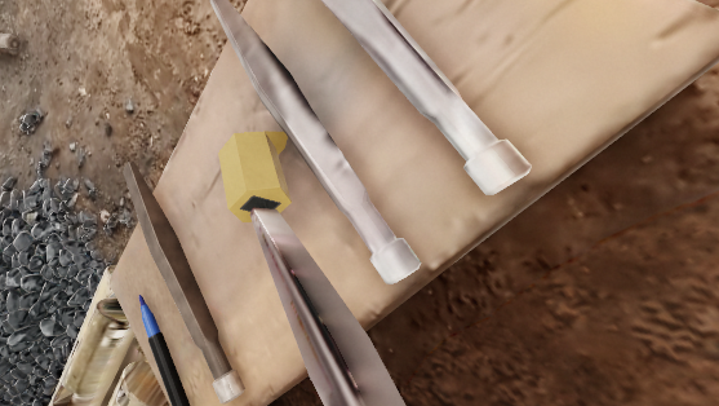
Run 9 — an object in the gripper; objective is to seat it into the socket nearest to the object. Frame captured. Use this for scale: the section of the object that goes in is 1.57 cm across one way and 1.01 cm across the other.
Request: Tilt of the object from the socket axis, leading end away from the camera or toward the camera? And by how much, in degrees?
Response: Away, 15 deg

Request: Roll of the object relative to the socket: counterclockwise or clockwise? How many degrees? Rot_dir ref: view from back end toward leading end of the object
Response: Counterclockwise, 11 deg

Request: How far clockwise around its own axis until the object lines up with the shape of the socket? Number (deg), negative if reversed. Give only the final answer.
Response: 11

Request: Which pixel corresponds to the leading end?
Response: (263, 211)

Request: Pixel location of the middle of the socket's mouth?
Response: (260, 206)

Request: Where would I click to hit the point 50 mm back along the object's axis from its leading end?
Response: (300, 283)

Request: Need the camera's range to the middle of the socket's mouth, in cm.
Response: 20.8 cm

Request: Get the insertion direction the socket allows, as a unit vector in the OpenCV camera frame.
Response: [-0.20, -0.77, 0.60]

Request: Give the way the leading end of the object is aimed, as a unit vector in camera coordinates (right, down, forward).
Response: [-0.32, -0.55, 0.77]

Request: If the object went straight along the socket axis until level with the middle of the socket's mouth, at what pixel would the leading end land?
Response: (261, 203)
